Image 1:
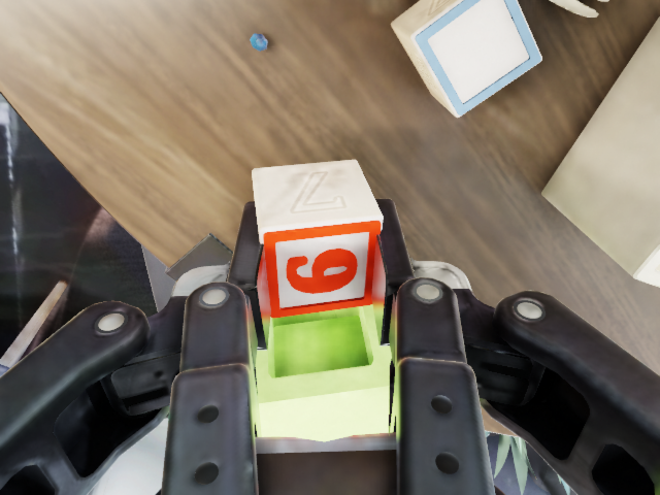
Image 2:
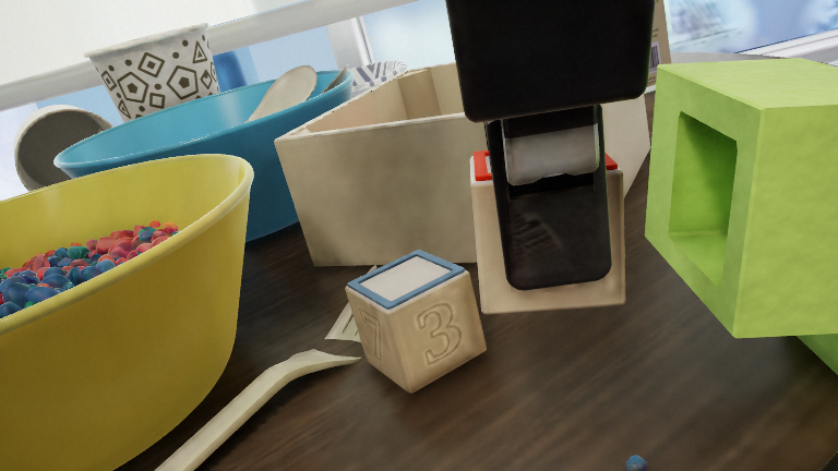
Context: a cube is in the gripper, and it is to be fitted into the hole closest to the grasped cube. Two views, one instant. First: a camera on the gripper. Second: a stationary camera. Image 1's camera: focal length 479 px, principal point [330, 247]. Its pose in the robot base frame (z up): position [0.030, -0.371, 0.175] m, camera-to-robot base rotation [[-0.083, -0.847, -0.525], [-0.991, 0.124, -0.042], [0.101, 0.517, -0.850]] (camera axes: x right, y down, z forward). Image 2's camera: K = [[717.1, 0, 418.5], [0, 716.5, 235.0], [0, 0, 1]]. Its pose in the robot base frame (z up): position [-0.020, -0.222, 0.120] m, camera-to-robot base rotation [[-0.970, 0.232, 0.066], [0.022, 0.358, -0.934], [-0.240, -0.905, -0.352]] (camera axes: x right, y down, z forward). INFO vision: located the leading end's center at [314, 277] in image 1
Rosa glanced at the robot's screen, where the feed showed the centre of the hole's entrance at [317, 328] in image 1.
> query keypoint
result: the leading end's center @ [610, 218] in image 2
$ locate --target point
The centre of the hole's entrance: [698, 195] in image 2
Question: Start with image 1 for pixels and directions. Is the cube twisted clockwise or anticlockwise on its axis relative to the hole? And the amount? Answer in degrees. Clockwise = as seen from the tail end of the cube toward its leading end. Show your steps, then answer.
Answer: Across its leading end, its midline runs from [263, 283] to [363, 271]
Matched to the hole, that would run from [263, 280] to [364, 273]
So it's rolled about 4° anticlockwise
So: 4° anticlockwise
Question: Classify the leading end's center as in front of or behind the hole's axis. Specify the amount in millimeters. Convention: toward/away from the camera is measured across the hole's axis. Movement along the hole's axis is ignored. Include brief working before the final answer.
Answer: Image 1: leading end at [314, 277], hole at [317, 328]
Image 2: leading end at [610, 218], hole at [698, 195]
Let g be the gap along the axis, d the offset away from image 1's camera, and s the offset to the right in image 1
s ≈ 1.1 mm
In image 1 it looks 15.2 mm out along the axis: 0.61 g + 0.79 d = 15.2
In image 2 it looks 18.3 mm out along the axis: 0.93 g + 0.12 d + 0.35 s = 18.3
Solving: g = 18.6 mm, d = 4.8 mm
So: 4.8 mm behind
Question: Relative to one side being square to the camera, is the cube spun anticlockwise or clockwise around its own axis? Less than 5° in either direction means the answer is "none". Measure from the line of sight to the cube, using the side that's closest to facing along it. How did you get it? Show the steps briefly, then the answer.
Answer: Across its leading end, its midline runs from [263, 283] to [363, 271]
Square to the camera, that would run from [263, 278] to [364, 276]
So it's rolled about 8° anticlockwise
So: anticlockwise
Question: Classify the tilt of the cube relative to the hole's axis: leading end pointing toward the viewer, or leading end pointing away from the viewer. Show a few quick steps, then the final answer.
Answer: If it were straight, the cube would be seen about 44° from end-on
It's seen about 47° from end-on
Its tail end leans 47 - 44 = 3° away from the viewer, so its leading end points toward the viewer
So: toward
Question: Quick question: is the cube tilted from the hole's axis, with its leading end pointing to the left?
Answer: yes
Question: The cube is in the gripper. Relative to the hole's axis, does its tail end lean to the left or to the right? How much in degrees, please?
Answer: 4° right
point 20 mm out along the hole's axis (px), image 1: [311, 286]
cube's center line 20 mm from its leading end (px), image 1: [313, 223]
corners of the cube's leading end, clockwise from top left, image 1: [259, 251], [352, 240], [376, 306], [267, 321]
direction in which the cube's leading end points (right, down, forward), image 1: [0.00, 0.78, 0.63]
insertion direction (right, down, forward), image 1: [0.06, 0.73, 0.68]
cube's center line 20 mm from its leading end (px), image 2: [520, 225]
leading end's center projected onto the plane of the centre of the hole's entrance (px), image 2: [694, 214]
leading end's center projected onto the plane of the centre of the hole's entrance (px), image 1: [319, 316]
